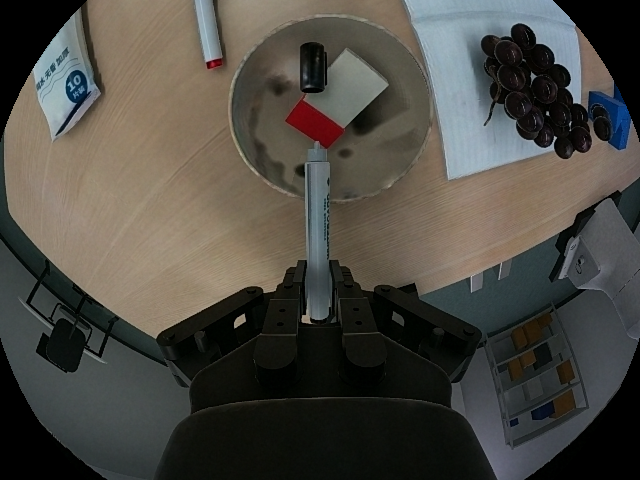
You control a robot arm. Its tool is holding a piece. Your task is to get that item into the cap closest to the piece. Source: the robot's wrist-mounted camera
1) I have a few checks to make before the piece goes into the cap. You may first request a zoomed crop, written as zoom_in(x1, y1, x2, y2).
zoom_in(250, 60, 410, 220)
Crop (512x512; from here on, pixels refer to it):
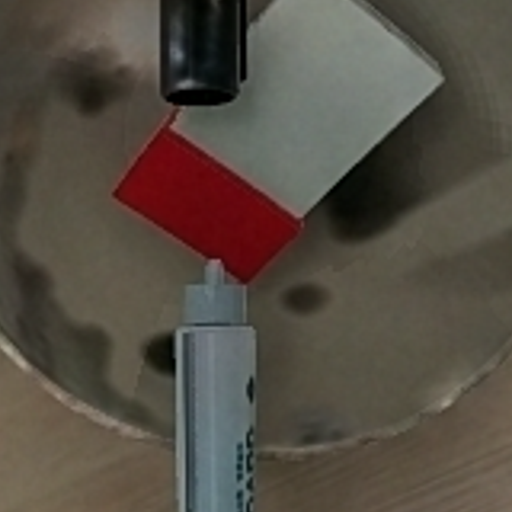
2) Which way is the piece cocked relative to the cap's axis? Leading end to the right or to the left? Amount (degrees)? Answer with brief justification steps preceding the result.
Leading end at [214, 259]
30 mm back along its center line: [215, 415]
If it were straight, that would be at [217, 414]
The difference has a component of 1.2 px to the left
At about 5.2 px/mm, that's 1.2 / 5.2 = 0.2 mm
Its tail end leans asin(0.2 / 30) = 0° that way
So: 0°
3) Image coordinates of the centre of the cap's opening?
[200, 98]
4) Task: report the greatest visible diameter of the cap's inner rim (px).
68 px
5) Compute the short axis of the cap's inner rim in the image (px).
17 px
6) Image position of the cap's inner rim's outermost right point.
[234, 97]
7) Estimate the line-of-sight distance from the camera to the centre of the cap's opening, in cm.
14.6 cm
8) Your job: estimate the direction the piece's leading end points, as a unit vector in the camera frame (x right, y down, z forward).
[-0.01, -0.95, -0.30]
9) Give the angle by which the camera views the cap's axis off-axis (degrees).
74°
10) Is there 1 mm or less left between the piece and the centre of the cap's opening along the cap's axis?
no
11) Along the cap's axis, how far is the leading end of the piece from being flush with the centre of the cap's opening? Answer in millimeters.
31.8 mm
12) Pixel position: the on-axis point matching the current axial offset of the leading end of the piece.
[202, 259]
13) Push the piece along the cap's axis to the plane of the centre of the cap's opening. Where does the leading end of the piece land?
[212, 99]
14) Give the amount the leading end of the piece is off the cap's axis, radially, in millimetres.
2.7 mm
